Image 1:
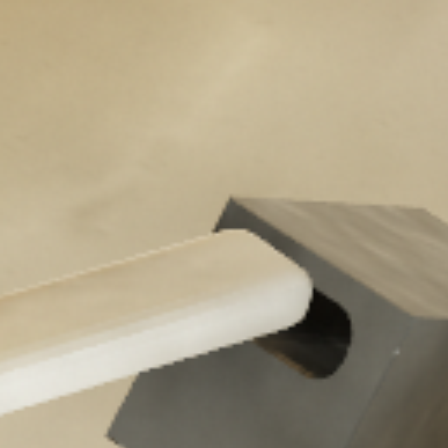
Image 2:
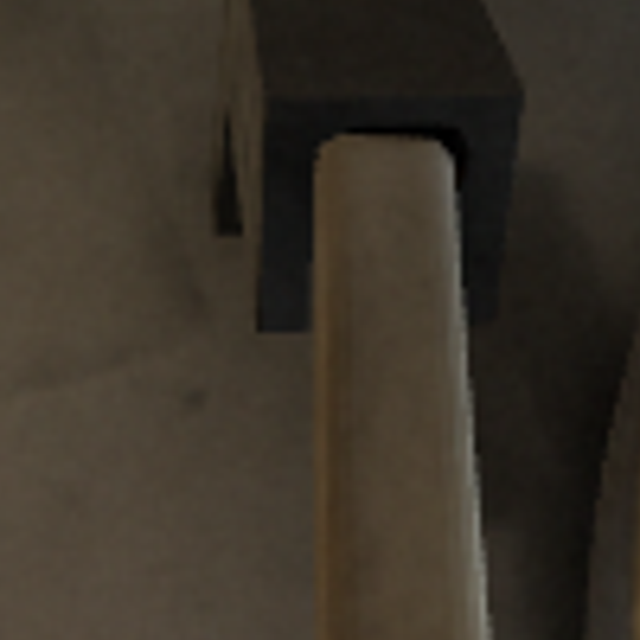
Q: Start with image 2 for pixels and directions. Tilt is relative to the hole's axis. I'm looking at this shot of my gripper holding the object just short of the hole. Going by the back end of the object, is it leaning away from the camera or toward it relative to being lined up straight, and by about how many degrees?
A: Away from the camera, 16°
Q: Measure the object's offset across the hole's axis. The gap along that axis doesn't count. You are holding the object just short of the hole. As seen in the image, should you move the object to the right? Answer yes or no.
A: Yes
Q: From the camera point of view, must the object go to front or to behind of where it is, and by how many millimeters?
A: To behind, 6.0 mm
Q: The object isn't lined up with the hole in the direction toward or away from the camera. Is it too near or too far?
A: Too near
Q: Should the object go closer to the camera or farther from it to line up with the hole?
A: Farther
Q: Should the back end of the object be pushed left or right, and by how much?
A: Right, 11°
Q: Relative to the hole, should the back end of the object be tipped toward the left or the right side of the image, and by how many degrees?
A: Toward the right side, 11 degrees
